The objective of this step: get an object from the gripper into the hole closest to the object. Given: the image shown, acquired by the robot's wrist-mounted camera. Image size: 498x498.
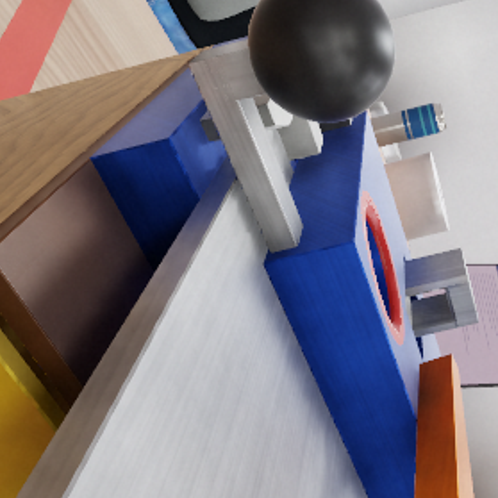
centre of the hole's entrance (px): (428, 309)
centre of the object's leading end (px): (438, 365)
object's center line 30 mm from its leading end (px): (446, 470)
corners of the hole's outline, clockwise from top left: (402, 299), (445, 289), (453, 319), (411, 329)
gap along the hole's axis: 2.27 cm
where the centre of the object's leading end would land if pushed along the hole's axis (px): (432, 308)
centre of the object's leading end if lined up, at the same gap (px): (433, 366)

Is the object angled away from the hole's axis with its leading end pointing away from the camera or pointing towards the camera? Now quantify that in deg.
0 deg

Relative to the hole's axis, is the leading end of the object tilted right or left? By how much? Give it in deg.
right, 1 deg

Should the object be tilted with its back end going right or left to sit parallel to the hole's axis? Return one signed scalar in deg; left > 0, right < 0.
-1

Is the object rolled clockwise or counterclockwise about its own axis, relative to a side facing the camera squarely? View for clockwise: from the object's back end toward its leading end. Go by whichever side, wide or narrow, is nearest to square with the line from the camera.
counterclockwise

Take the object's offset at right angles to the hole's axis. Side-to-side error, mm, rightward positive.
1.2 mm

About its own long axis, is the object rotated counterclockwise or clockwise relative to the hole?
counterclockwise
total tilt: 1 deg
